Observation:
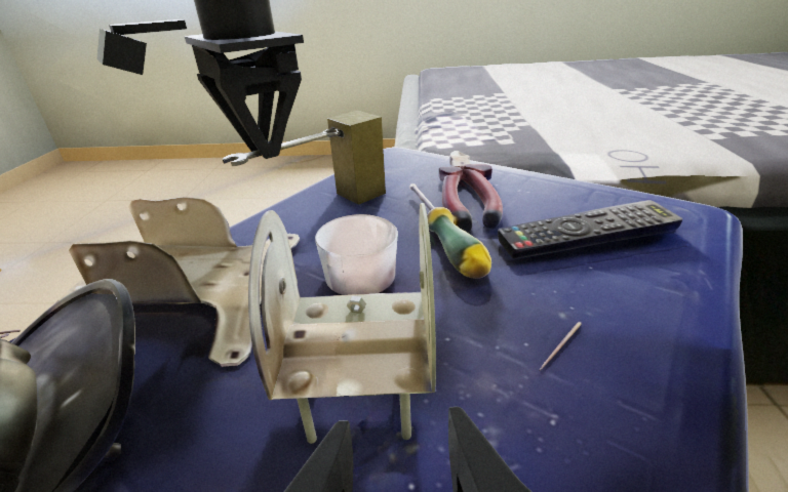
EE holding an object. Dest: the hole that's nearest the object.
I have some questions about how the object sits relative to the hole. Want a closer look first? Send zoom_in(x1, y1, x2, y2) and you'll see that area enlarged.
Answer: zoom_in(260, 80, 370, 190)
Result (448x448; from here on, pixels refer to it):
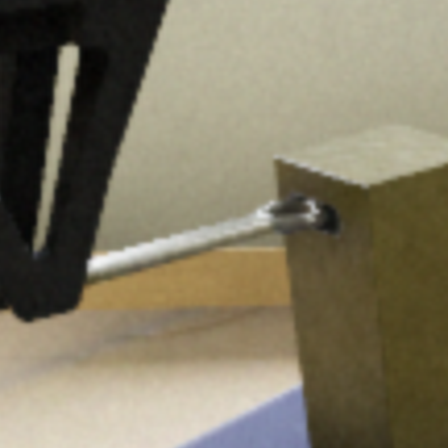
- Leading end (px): (319, 207)
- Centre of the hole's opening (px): (314, 214)
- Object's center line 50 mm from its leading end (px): (150, 255)
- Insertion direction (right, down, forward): [0.75, -0.38, 0.55]
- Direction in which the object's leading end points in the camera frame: [0.76, -0.37, 0.53]
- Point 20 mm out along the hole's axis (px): (251, 233)
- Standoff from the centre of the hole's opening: 0.6 mm
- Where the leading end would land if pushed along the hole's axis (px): (321, 206)
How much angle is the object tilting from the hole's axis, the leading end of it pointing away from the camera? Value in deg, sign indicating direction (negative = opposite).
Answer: -1.3
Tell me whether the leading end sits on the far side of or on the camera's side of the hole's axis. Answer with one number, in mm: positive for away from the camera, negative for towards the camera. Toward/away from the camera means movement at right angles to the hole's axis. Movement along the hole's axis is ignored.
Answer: -4.3
